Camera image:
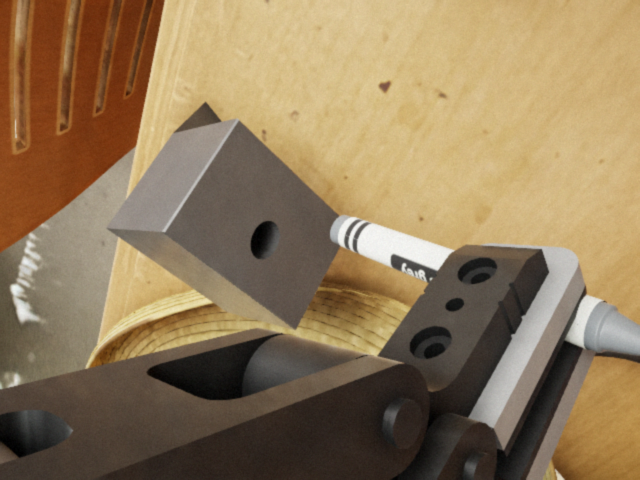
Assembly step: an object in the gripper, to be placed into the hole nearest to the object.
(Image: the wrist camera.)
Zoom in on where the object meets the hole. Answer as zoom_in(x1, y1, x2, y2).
zoom_in(190, 170, 420, 400)
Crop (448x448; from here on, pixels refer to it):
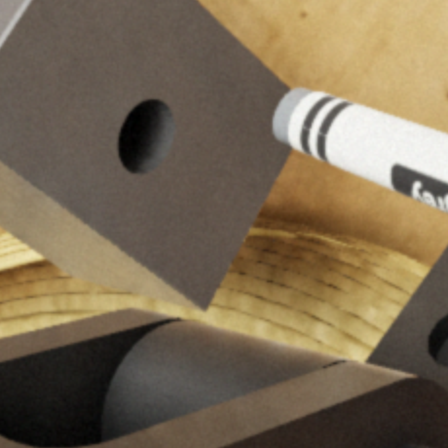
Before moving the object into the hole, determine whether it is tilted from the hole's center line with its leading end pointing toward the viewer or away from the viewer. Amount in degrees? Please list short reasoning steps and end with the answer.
If it were straight, the object would be seen about 41° from end-on
It's seen about 36° from end-on
Its tail end leans 41 - 36 = 5° toward the viewer, so its leading end points away from the viewer
So: Away, 5°
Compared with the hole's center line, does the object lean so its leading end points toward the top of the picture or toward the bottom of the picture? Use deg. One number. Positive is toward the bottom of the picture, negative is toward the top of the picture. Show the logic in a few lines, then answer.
Leading end at (289, 113)
20 mm back along its center line: (378, 146)
If it were straight, that would be at (393, 117)
The difference has a component of 29.7 px toward the bottom of the picture
At about 7.96 px/mm, that's 29.7 / 7.96 = 3.7 mm
Its tail end leans asin(3.7 / 20) = 11° that way, so its leading end points toward the top of the picture
So: -11
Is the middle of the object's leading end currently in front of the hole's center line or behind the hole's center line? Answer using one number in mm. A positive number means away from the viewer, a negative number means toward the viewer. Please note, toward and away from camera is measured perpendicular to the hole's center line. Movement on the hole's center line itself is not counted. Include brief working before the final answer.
Leading end at (289, 113), hole at (146, 136)
Gap along the axis ≈ 27.4 mm
Pushed straight in, it lands at (176, 109)
Its miss has a component of 28.5 px away from the viewer
Scale that way ≈ 5.28 px/mm
Offset = 28.5 / 5.28 = 5.4 mm
So: +5.4
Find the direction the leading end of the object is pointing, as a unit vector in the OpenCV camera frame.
[-0.53, -0.22, 0.82]
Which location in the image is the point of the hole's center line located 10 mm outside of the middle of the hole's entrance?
(184, 139)
